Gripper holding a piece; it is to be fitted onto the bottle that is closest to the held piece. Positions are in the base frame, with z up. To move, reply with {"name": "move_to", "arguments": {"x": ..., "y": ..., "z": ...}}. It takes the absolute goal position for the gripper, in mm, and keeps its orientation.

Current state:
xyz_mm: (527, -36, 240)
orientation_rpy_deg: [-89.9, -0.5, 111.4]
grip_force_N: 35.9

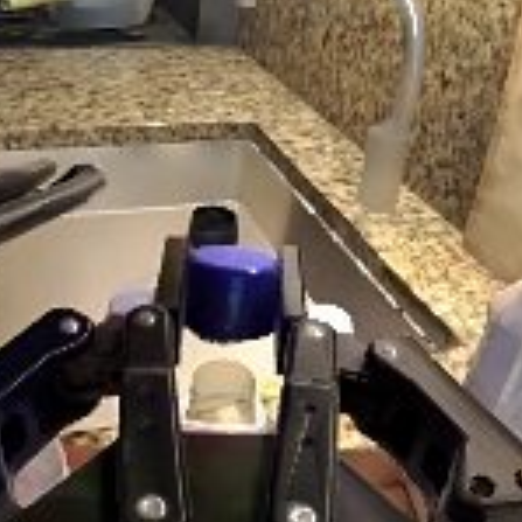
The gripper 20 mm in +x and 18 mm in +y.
{"name": "move_to", "arguments": {"x": 547, "y": -18, "z": 240}}
